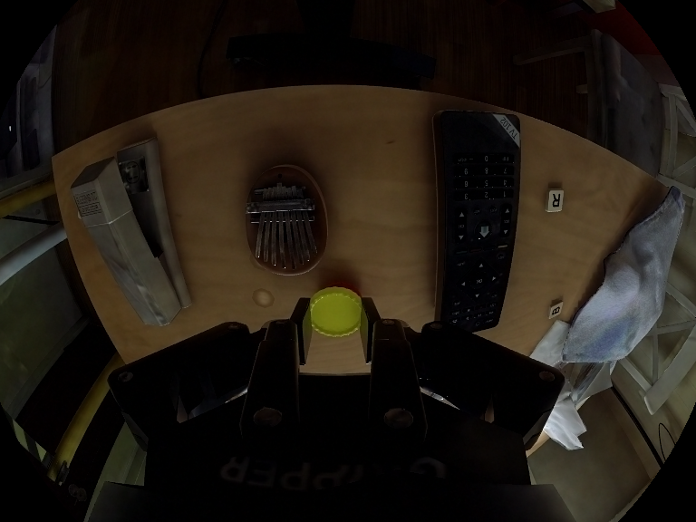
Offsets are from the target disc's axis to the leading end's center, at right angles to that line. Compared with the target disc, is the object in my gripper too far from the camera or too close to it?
It's too close to the camera.
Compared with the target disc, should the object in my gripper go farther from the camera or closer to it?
It should go farther from the camera.
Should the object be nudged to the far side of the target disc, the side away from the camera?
Yes
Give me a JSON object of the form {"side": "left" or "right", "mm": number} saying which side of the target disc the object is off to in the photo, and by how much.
{"side": "left", "mm": 3.4}
